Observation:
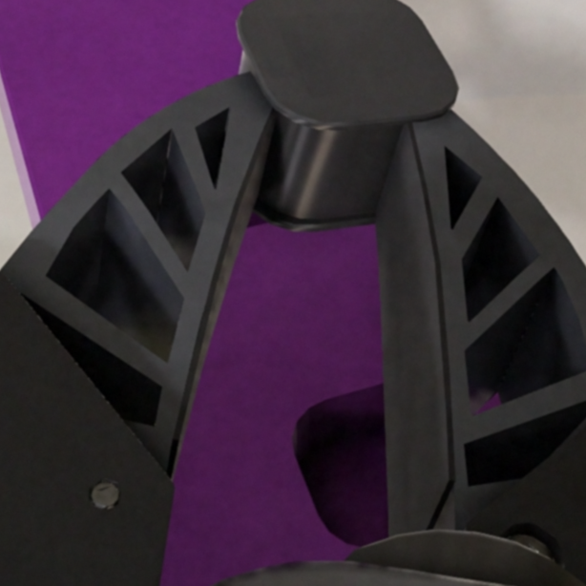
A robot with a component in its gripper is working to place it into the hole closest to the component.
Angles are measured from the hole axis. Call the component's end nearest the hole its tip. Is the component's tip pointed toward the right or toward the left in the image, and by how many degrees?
Toward the left, 9.5°
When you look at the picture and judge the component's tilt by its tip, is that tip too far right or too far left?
The tip is too far left.
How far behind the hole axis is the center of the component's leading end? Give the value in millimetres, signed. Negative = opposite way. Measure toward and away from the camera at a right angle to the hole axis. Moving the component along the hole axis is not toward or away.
17.7
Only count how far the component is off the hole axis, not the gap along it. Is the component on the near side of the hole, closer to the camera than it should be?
No
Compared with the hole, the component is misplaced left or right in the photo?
Left
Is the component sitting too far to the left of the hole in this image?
Yes
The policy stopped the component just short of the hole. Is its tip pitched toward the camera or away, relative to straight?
Its tip is pitched toward the camera.
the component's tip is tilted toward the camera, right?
yes
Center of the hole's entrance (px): (389, 459)
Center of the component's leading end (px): (318, 164)
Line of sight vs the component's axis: 47.4°
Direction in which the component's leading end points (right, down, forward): [-0.20, 0.73, 0.65]
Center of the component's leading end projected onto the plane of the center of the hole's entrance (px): (314, 362)
